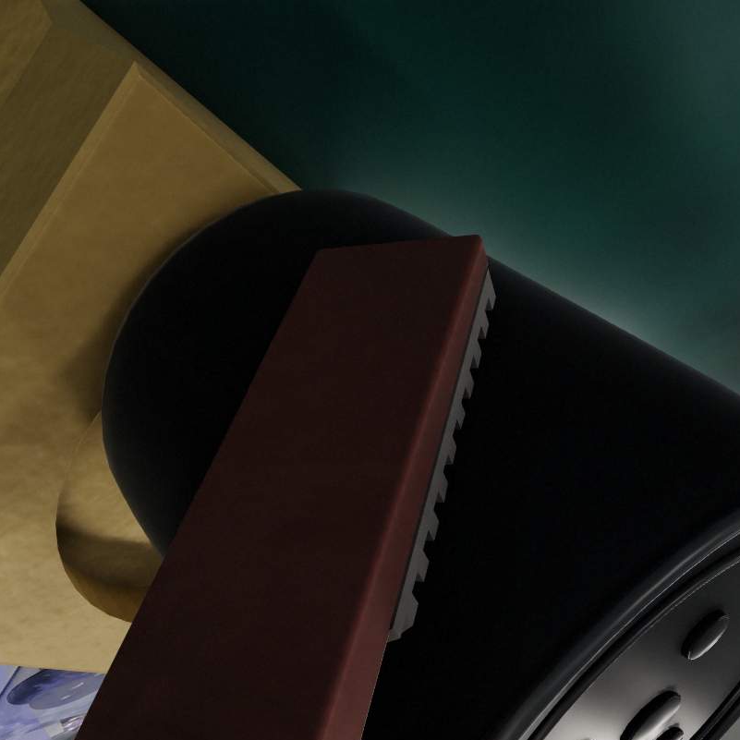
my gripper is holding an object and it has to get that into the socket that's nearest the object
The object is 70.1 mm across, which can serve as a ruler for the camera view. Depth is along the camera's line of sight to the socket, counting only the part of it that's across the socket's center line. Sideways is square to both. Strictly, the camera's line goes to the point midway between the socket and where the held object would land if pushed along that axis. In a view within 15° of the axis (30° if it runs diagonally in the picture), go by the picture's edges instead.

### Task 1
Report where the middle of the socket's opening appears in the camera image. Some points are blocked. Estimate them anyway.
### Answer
[235, 484]
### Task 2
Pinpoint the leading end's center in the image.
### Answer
[283, 376]
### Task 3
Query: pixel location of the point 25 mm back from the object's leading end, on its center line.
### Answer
[359, 448]
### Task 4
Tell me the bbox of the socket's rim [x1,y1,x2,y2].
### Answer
[57, 317, 374, 625]
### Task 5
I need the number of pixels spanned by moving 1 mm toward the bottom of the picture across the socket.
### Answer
5.0
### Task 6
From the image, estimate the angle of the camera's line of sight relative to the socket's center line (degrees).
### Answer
47
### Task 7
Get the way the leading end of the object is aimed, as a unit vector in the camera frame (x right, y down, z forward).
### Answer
[-0.55, -0.54, 0.64]
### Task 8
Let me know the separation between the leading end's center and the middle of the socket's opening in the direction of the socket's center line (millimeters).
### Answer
4.7
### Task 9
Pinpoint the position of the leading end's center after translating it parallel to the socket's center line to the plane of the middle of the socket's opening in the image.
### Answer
[269, 365]
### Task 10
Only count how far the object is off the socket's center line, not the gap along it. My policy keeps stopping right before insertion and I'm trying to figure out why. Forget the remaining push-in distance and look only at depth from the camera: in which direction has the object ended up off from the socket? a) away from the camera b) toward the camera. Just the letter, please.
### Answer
b
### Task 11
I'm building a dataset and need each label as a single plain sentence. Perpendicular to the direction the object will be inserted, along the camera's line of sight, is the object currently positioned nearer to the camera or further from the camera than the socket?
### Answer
It is positioned nearer to the camera.
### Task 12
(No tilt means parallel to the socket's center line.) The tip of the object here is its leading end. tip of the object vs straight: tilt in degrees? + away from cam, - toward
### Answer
+2°
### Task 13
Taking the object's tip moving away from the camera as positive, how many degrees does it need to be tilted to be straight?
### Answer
-2°
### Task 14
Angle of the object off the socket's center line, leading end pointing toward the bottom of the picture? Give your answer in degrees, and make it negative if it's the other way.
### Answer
-3
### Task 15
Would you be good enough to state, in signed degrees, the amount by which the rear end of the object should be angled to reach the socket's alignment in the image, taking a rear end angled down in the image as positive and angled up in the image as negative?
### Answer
-3°
